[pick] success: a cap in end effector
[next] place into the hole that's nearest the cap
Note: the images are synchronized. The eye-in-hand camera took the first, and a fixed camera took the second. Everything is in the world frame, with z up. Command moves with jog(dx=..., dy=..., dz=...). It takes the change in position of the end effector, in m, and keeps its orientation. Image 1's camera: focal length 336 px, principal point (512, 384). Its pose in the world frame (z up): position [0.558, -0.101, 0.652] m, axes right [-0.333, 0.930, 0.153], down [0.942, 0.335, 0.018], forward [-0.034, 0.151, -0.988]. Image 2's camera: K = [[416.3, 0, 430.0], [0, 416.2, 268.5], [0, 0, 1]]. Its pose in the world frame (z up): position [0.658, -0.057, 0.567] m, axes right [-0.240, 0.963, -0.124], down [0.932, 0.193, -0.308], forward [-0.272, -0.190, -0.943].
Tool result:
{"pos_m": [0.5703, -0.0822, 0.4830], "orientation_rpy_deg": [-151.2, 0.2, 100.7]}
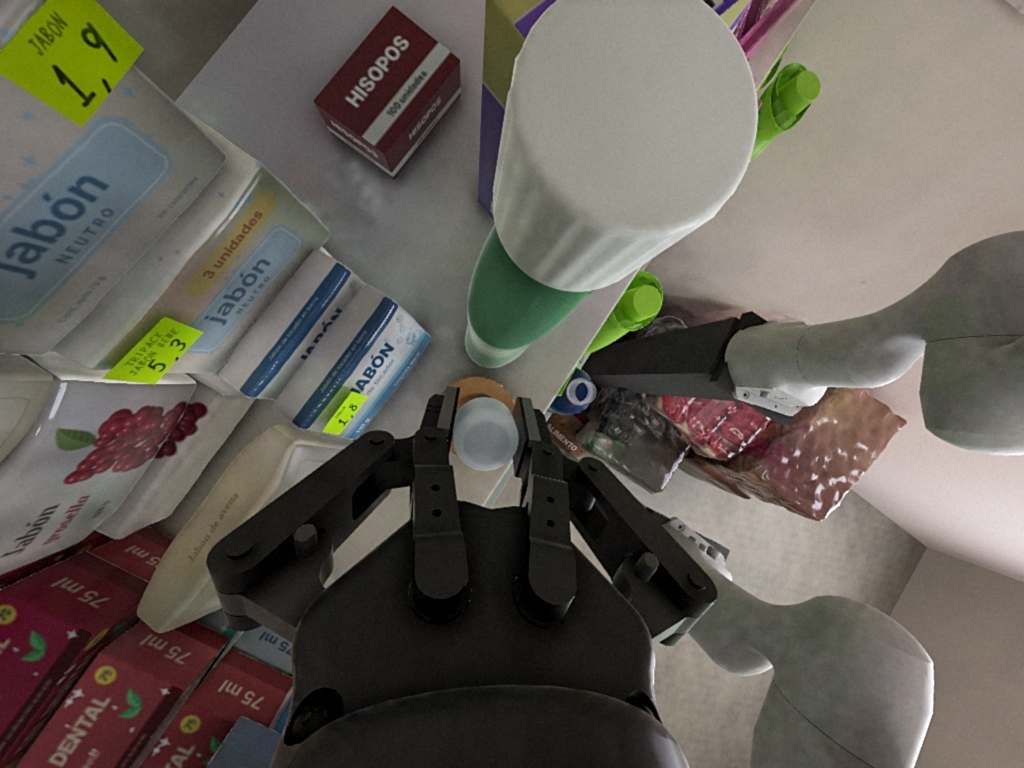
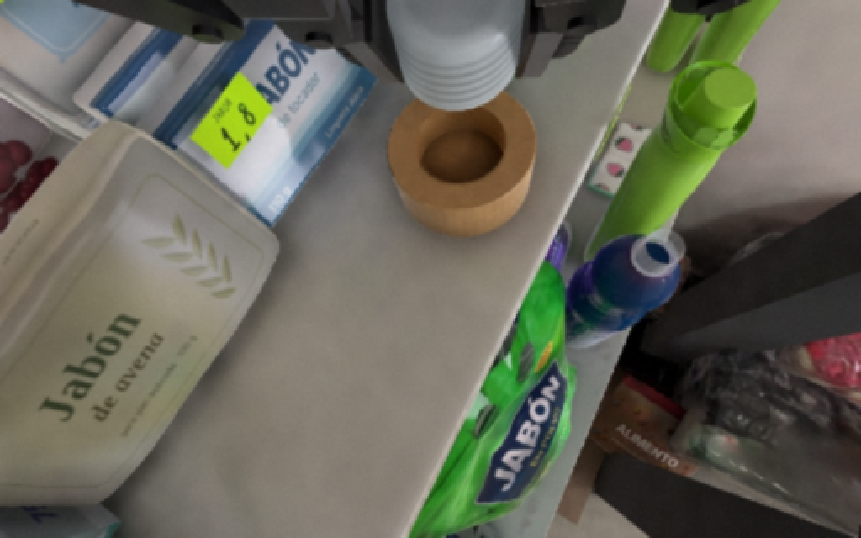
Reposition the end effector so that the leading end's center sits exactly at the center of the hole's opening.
jog(dx=0.0011, dy=-0.0017, dz=-0.0367)
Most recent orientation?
[-151.2, 0.2, 100.7]
